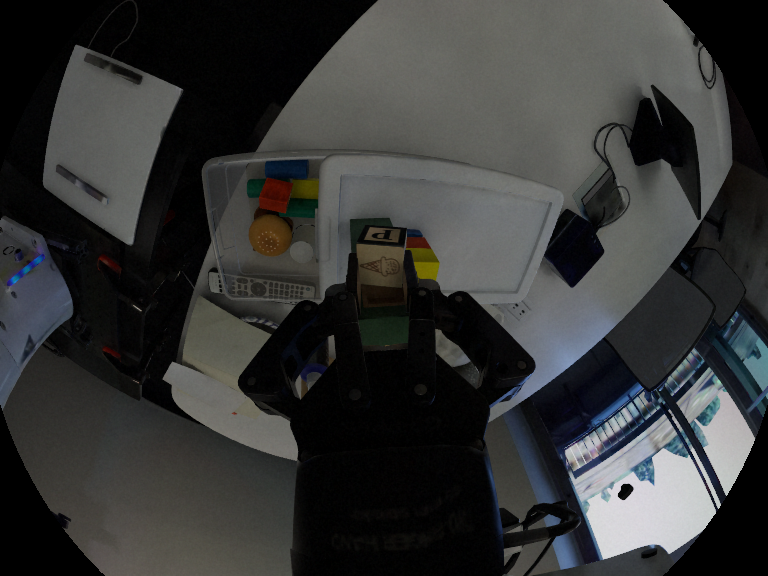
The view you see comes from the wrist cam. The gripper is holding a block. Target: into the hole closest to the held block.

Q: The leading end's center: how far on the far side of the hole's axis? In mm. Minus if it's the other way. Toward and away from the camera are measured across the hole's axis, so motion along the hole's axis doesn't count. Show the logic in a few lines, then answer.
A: Leading end at [382, 274], hole at [387, 289]
Gap along the axis ≈ 13.0 mm
Pushed straight in, it lands at [382, 289]
Its miss has a component of 0.2 px closer to the camera
Scale that way ≈ 0.81 px/mm
Offset = 0.2 / 0.81 = 0.2 mm
Final answer: -0.2
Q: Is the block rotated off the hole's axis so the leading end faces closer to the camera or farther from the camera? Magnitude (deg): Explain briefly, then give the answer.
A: If it were straight, the block would be seen about 57° from end-on
It's seen about 57° from end-on
Its rear end leans 57 - 57 = 0°
Final answer: 0°
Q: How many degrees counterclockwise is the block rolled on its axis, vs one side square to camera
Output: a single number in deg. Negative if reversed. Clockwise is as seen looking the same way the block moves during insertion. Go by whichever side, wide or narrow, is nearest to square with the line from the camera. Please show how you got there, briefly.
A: Across its leading end, its midline runs from [361, 272] to [403, 276]
Square to the camera, that would run from [361, 274] to [403, 275]
So it's rolled about 8° clockwise
Final answer: -8
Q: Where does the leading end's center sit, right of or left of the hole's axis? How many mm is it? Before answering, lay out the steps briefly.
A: Leading end at [382, 274], hole at [387, 289]
Gap along the axis ≈ 13.0 mm
Pushed straight in, it lands at [382, 289]
Its miss has a component of 5.5 px left
Scale that way ≈ 1.38 px/mm
Offset = 5.5 / 1.38 = 4.0 mm
Final answer: left, 4.0 mm
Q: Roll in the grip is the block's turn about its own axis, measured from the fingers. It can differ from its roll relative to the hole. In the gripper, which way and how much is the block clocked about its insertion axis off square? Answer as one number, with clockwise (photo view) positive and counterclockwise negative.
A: 10°
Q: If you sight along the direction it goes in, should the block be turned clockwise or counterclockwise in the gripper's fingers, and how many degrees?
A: Counterclockwise, 10 degrees
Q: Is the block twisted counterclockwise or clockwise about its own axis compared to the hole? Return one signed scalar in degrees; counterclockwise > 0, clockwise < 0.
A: -16
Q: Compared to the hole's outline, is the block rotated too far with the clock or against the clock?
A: with
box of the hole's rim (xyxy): [364, 277, 413, 304]
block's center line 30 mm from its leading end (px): [383, 235]
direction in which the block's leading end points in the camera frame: [-0.02, 0.81, 0.58]
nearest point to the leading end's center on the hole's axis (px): [388, 274]
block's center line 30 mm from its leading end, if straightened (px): [383, 235]
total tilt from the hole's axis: 0°
